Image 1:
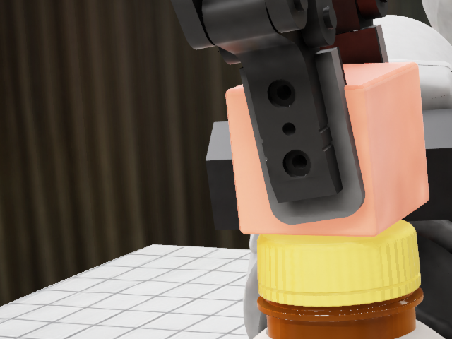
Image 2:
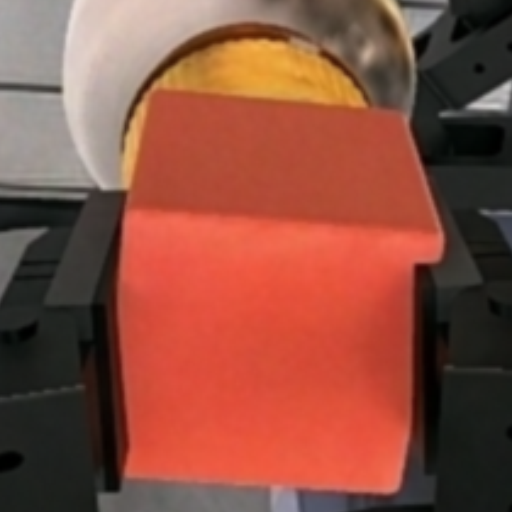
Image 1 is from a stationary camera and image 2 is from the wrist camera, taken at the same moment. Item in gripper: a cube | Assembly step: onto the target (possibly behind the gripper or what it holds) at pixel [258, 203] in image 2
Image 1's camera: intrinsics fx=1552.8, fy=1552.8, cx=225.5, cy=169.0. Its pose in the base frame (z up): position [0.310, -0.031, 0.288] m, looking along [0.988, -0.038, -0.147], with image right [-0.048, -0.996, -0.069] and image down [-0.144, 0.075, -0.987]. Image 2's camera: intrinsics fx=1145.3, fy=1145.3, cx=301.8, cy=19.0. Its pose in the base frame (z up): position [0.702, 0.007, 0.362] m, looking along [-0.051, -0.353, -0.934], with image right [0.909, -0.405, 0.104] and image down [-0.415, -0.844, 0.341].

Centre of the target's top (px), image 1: (335, 228)
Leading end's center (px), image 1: (336, 218)
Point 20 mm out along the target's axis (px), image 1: (330, 146)
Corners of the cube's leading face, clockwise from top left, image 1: (238, 235), (301, 200), (431, 201), (376, 238)
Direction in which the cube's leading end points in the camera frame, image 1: [0.11, 0.98, 0.19]
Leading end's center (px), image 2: (264, 211)
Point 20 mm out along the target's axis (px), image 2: (269, 280)
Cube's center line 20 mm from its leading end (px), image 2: (267, 289)
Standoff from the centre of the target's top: 2.3 mm
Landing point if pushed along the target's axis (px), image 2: (263, 203)
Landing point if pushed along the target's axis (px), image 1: (337, 227)
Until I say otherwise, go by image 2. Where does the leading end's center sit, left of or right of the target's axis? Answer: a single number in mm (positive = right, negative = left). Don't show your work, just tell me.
0.8
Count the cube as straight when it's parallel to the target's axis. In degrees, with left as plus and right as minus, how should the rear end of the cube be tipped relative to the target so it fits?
-3°
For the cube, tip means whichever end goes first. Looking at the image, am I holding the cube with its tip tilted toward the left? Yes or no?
No
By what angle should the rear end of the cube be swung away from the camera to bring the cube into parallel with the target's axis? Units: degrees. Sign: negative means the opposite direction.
1
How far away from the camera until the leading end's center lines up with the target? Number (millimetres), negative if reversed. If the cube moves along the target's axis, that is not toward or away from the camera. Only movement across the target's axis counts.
-0.2
